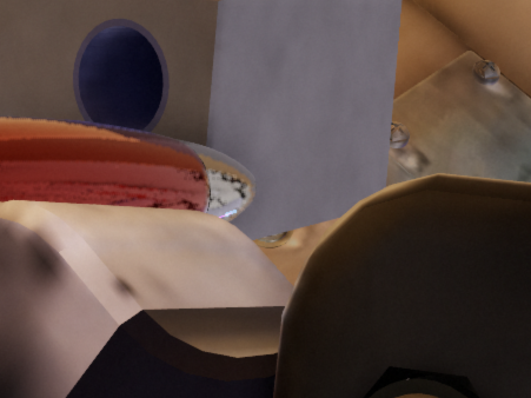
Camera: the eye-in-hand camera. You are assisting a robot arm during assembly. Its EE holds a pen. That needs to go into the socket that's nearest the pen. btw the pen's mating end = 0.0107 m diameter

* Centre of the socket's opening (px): (119, 80)
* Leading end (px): (241, 187)
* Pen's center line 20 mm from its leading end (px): (134, 194)
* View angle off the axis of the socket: 40°
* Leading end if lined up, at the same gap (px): (108, 82)
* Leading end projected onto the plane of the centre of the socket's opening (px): (252, 185)

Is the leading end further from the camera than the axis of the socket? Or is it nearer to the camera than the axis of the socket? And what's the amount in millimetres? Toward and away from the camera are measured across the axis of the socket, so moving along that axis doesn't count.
16.1 mm nearer

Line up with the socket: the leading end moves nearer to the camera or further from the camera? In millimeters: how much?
16.1 mm further

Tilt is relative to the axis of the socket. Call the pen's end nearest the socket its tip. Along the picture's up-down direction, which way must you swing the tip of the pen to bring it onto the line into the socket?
Upward

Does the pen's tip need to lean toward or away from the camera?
It needs to lean toward the camera.

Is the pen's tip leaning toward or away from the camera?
It's leaning away from the camera.
